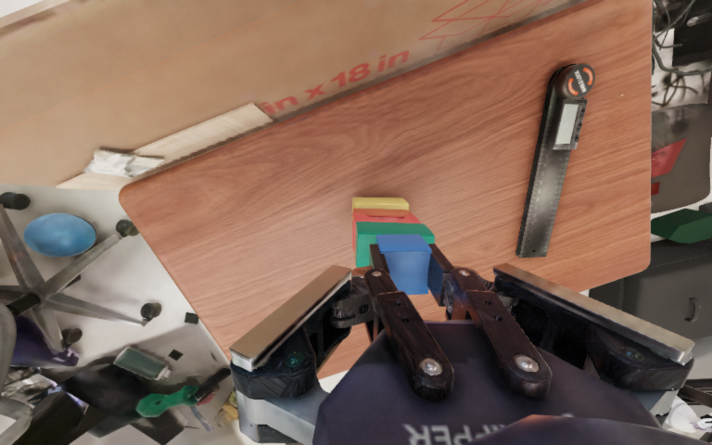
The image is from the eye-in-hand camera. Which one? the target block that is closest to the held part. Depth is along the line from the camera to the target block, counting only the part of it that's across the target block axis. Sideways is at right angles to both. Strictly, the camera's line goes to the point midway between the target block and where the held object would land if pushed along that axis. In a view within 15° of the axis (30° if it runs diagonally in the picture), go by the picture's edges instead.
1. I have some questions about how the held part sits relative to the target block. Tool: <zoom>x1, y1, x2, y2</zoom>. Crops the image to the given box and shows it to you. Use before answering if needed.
<zoom>340, 150, 510, 320</zoom>
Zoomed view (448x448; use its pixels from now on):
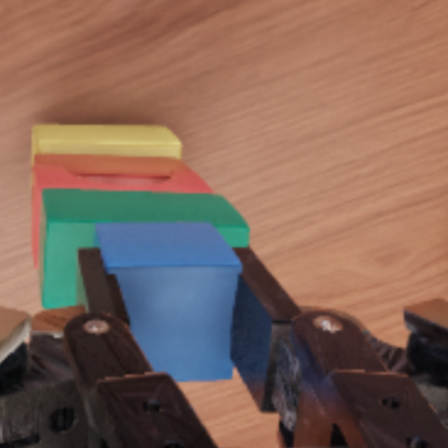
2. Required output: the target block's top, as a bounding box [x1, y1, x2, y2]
[41, 219, 252, 314]
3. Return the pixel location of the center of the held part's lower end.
(150, 273)
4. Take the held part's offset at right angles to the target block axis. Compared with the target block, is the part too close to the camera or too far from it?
Too close
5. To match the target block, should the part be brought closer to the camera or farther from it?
Farther
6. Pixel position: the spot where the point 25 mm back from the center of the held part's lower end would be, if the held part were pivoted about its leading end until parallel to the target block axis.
(172, 320)
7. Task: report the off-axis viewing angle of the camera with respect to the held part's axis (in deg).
26°
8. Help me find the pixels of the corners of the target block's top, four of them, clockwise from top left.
(46, 219), (252, 224), (238, 314), (41, 311)
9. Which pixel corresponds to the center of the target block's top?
(145, 268)
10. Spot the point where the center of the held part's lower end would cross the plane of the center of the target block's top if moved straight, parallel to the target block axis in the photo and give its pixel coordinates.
(136, 245)
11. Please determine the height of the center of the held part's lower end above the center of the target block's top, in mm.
19.0 mm
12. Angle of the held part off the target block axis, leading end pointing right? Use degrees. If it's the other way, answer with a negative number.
1
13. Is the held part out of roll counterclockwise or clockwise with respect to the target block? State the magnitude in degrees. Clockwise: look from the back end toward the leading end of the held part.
counterclockwise, 3°
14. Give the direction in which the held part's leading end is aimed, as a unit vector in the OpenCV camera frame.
[-0.03, -0.29, 0.96]
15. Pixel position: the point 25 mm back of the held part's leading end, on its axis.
(169, 318)
